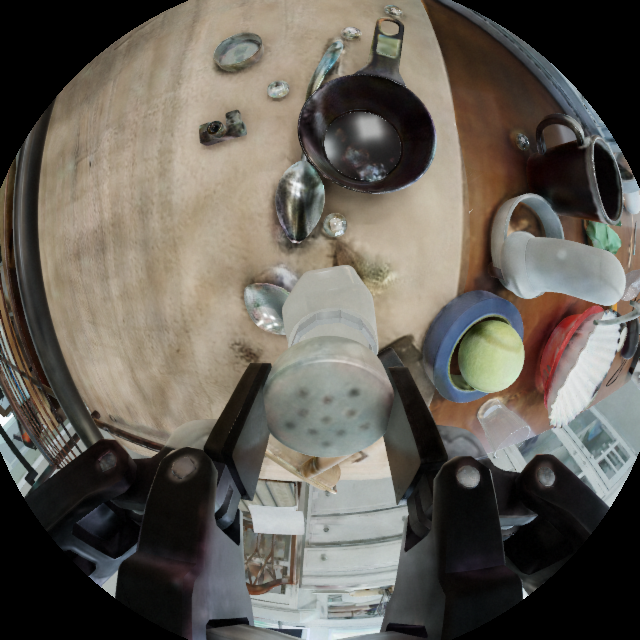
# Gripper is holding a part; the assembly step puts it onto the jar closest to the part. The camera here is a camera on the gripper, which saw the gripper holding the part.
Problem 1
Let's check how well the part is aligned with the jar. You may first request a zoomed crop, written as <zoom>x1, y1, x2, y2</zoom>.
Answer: <zoom>260, 290, 430, 460</zoom>
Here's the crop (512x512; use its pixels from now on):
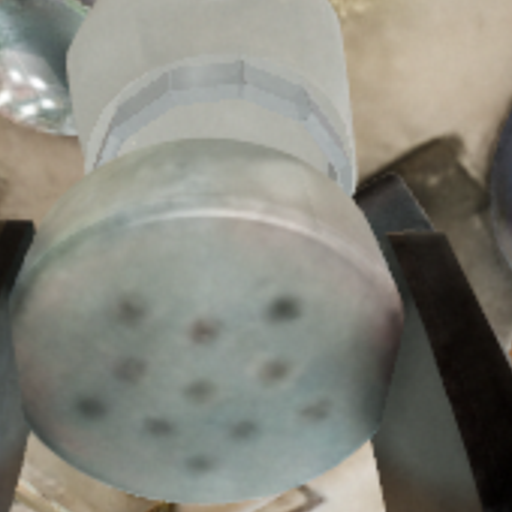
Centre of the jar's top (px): (221, 210)
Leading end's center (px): (203, 294)
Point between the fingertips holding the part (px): (206, 297)
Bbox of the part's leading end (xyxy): [27, 133, 378, 419]
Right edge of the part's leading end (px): (378, 288)
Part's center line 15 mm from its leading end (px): (202, 379)

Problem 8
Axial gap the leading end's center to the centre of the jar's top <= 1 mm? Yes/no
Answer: No
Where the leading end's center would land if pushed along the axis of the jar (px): (203, 228)

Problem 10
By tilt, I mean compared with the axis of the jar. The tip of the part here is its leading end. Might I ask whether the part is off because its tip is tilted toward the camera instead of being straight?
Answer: No

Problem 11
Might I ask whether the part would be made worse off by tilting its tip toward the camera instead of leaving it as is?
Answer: No

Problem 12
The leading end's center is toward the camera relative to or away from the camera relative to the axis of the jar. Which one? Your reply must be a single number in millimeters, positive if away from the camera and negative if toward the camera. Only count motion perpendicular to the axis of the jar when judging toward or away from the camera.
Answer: 2.7

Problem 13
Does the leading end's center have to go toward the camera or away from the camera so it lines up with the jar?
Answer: Toward

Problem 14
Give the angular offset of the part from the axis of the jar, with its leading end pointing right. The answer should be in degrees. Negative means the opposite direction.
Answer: -0.3
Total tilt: 3.3°
